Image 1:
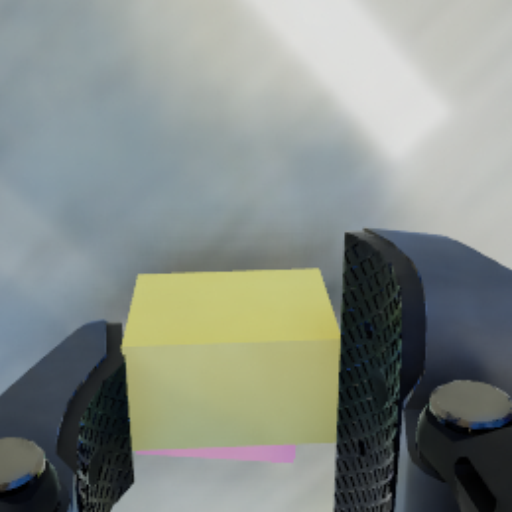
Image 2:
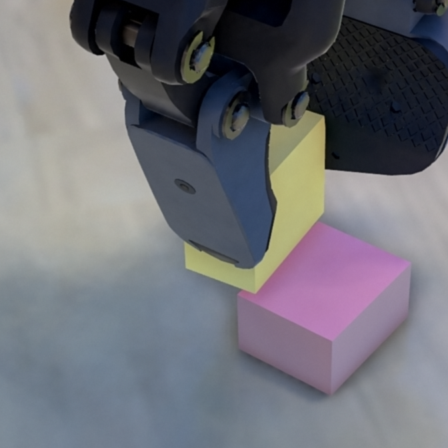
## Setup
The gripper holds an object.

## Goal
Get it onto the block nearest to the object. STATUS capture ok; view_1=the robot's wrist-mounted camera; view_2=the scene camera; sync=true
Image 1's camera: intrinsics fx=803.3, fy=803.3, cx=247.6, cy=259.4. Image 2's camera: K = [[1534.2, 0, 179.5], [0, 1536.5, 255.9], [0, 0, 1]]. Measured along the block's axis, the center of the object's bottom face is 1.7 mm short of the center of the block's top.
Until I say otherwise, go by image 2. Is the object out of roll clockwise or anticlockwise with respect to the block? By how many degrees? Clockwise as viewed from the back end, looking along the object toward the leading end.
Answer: 7 degrees anticlockwise

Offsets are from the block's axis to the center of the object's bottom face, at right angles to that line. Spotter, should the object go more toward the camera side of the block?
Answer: Yes

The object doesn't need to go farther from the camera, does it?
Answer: No, it doesn't.

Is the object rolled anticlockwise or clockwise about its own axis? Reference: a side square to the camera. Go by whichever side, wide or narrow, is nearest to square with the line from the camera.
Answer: Clockwise
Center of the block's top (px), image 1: (220, 403)
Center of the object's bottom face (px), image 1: (230, 317)
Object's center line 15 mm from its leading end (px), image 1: (231, 359)
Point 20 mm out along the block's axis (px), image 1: (221, 470)
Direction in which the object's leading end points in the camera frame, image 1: [-0.03, -0.36, 0.93]
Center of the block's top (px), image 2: (324, 278)
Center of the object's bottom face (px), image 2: (256, 239)
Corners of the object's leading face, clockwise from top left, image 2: (256, 189), (323, 212), (255, 293), (185, 268)
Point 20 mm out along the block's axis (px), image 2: (326, 203)
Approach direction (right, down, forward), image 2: [0.05, 0.76, 0.65]
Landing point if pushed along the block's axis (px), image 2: (256, 245)
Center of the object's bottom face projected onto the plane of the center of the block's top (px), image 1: (230, 312)
